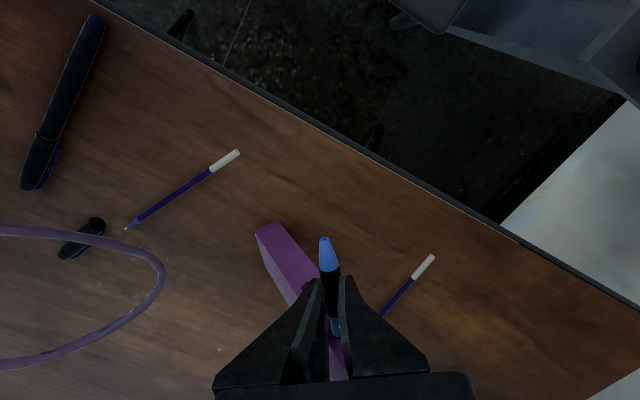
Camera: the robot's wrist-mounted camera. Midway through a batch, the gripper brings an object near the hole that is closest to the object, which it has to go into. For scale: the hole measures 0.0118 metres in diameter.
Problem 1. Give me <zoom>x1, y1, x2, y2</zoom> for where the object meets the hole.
<zoom>290, 250, 390, 350</zoom>
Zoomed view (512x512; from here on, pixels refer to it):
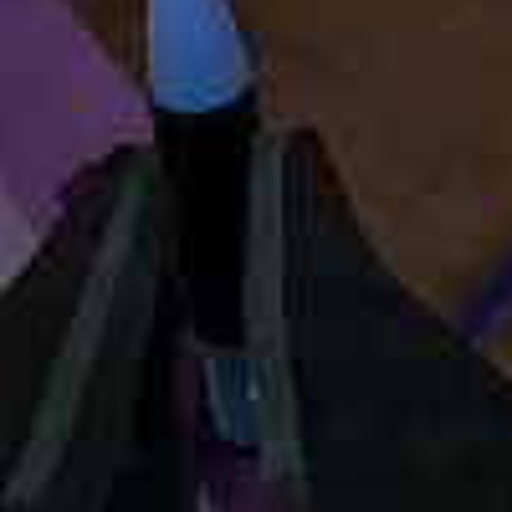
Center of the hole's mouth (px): (265, 412)
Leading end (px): (260, 418)
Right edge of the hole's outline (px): (321, 400)
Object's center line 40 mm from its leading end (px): (198, 76)
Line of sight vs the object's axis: 49.8°
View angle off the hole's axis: 40.5°
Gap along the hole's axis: 2.3 mm
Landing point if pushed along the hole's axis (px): (264, 433)
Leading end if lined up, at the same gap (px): (262, 397)

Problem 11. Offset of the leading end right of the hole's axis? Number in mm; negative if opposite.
-0.6

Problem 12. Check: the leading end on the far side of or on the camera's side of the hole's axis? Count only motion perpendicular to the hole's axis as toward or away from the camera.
Camera's side

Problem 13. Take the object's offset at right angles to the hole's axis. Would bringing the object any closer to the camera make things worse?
Yes

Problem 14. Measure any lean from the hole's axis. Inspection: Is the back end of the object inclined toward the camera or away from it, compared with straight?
The back end is inclined 9.4° away from the camera.

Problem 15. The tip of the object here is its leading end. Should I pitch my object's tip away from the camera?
Yes.
